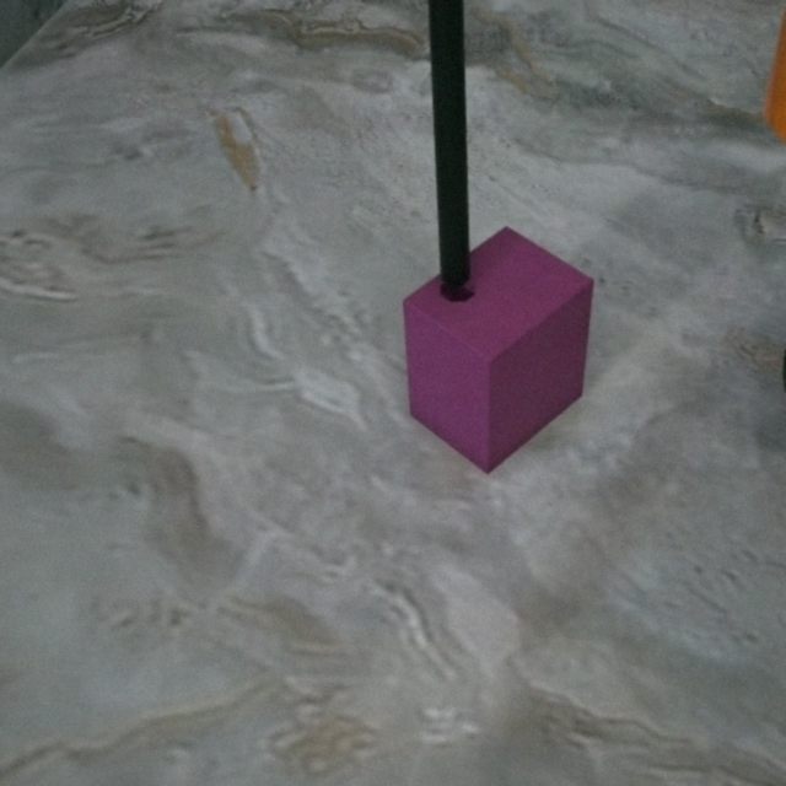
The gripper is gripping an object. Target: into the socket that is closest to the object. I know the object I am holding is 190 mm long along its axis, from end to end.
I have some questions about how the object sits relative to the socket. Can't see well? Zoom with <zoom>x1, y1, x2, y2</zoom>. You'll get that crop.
<zoom>330, 170, 510, 350</zoom>
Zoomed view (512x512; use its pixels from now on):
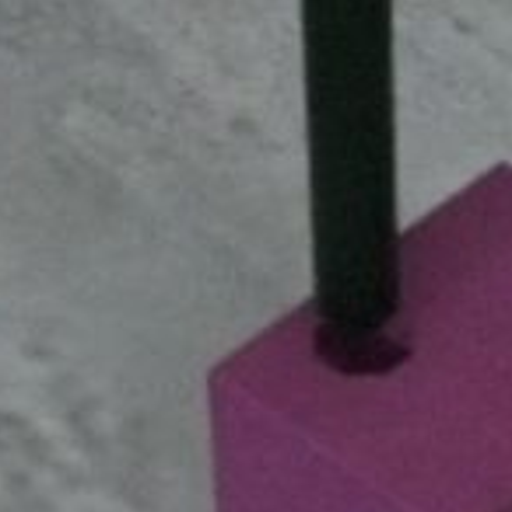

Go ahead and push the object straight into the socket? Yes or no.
No. Tilt the object's back end 8 degrees toward the camera, pivoting on its leading end. Shift the object 0.6 mm right and 1.7 mm toward the camera. Then slide it straight in.
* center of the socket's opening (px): [364, 340]
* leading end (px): [357, 314]
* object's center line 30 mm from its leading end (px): [347, 40]
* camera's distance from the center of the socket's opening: 32.3 cm
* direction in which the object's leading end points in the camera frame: [0.06, 0.75, 0.66]
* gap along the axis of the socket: 1.8 mm
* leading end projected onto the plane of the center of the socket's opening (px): [357, 327]
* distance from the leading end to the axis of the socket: 1.8 mm
